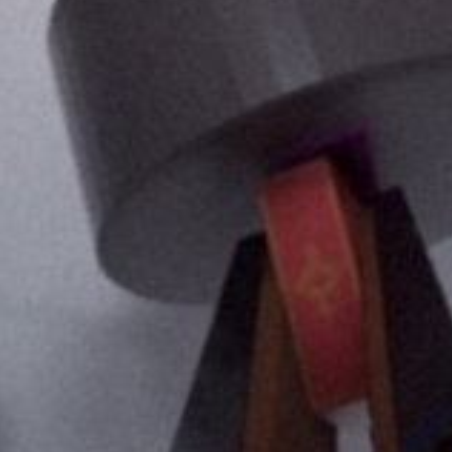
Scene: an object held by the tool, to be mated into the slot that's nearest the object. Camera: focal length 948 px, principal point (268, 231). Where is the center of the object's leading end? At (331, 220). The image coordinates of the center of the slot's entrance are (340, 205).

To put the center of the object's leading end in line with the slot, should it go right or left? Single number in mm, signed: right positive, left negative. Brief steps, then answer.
Leading end at (331, 220), slot at (340, 205)
Gap along the axis ≈ 3.3 mm
Pushed straight in, it lands at (325, 201)
Its miss has a component of 13.2 px left
Scale that way ≈ 6.49 px/mm
Offset = 13.2 / 6.49 = 2.0 mm
=> 2.0
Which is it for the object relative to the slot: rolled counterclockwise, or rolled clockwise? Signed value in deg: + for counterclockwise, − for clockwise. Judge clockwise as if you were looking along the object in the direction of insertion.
8
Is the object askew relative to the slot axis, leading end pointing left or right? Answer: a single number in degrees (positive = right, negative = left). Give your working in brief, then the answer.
Leading end at (331, 220)
10 mm back along its center line: (348, 280)
If it were straight, that would be at (352, 279)
The difference has a component of 4.7 px left
At about 6.8 px/mm, that's 4.7 / 6.8 = 0.7 mm
Its rear end leans asin(0.7 / 10) = 4° that way, so its leading end points right
=> 4
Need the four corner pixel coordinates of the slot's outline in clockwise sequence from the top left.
(280, 161), (364, 131), (386, 239), (323, 261)
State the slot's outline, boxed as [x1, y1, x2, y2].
[280, 131, 386, 261]
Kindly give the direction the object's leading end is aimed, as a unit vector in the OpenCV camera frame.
[-0.22, -0.90, 0.38]
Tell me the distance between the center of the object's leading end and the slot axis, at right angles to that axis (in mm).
4.5 mm
